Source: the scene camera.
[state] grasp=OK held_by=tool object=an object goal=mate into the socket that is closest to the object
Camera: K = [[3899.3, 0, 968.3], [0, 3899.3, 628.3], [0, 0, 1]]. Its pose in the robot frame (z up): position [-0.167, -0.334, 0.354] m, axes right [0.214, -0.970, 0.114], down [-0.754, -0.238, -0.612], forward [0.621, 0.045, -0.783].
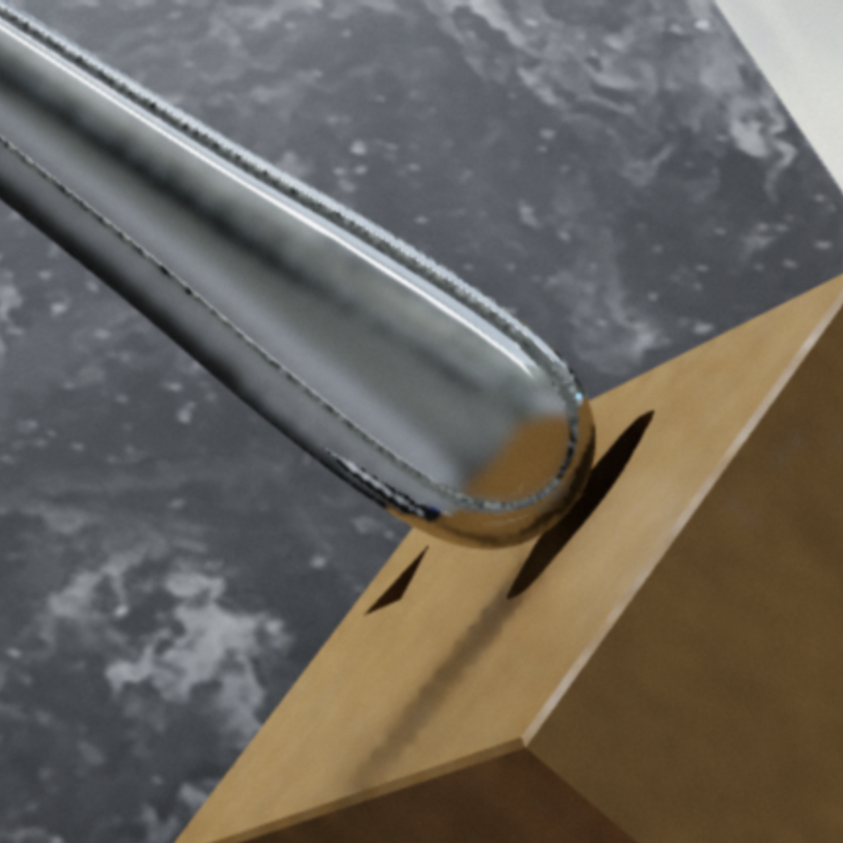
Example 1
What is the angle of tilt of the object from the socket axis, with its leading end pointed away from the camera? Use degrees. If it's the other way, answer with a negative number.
-4
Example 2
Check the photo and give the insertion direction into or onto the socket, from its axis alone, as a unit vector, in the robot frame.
[-0.15, -0.82, -0.55]
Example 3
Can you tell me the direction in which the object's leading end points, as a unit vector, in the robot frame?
[-0.11, -0.89, -0.44]
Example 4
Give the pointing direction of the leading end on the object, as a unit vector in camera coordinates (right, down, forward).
[0.79, 0.56, 0.24]
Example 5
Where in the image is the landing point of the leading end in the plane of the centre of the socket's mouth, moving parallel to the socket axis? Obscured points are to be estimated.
[581, 504]
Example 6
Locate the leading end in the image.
[576, 499]
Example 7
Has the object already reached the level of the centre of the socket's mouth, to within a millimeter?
Yes
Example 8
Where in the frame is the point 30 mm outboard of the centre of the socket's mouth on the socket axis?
[327, 278]
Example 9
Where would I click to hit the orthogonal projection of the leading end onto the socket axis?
[576, 499]
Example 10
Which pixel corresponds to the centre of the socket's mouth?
[581, 503]
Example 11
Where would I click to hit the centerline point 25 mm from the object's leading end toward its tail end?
[343, 336]
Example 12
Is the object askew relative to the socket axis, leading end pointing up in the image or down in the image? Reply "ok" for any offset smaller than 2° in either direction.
Up
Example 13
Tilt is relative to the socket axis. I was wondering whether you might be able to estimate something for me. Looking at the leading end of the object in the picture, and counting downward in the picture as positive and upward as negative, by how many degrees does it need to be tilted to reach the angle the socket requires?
+6°
